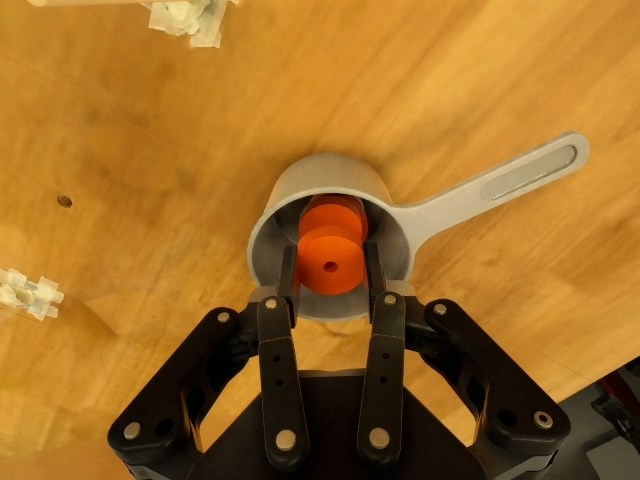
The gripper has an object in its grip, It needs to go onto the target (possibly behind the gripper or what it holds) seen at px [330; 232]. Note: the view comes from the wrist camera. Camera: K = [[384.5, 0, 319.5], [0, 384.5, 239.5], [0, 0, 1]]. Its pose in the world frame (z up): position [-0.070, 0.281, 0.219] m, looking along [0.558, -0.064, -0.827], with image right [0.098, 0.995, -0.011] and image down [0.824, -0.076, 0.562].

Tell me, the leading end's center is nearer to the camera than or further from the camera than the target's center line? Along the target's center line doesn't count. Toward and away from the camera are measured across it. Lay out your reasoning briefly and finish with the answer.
Leading end at [330, 255], target at [330, 232]
Gap along the axis ≈ 24.9 mm
Pushed straight on, it lands at [329, 229]
Its miss has a component of 2.8 px nearer to the camera
Scale that way ≈ 1.47 px/mm
Offset = 2.8 / 1.47 = 1.9 mm
Final answer: nearer
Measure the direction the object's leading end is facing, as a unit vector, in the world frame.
[0.01, 0.00, -1.00]
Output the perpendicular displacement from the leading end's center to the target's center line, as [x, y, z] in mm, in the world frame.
[1.9, 0.1, 0.0]
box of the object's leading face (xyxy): [295, 225, 365, 282]
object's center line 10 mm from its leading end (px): [330, 267]
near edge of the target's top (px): [329, 203]
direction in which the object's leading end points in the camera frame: [0.01, -0.56, 0.83]
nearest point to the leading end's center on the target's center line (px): [330, 258]
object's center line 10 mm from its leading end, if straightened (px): [330, 267]
